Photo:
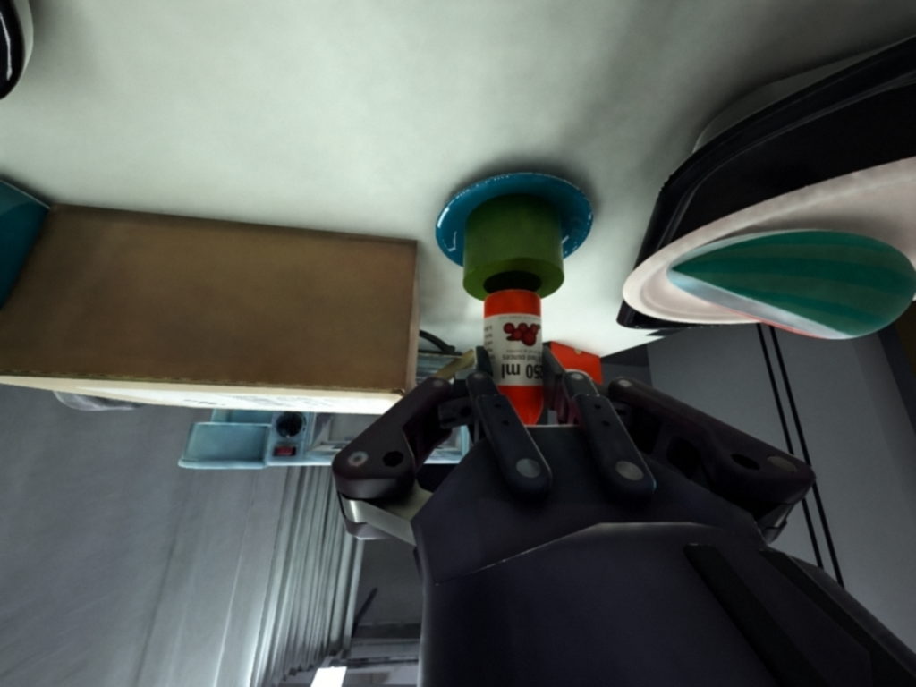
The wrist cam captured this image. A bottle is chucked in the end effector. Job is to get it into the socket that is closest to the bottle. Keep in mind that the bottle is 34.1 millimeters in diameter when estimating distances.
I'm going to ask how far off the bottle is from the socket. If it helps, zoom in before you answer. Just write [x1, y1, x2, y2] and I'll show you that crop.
[440, 240, 650, 450]
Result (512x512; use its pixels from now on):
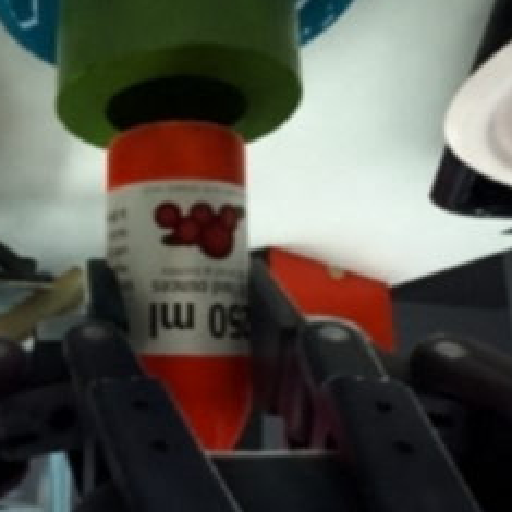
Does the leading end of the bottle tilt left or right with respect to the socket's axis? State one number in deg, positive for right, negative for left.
0
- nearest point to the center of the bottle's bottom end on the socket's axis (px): (175, 142)
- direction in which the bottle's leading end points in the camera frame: [0.02, -0.99, 0.13]
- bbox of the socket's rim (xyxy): [104, 75, 247, 140]
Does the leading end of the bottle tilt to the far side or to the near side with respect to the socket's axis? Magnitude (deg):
7 degrees to the near side
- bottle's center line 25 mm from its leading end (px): (175, 238)
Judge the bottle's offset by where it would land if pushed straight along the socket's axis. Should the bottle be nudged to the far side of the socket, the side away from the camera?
Yes
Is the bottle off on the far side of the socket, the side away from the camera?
No
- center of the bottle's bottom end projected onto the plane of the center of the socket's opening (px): (174, 106)
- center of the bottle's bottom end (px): (174, 138)
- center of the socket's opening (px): (175, 111)
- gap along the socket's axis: 8.7 mm
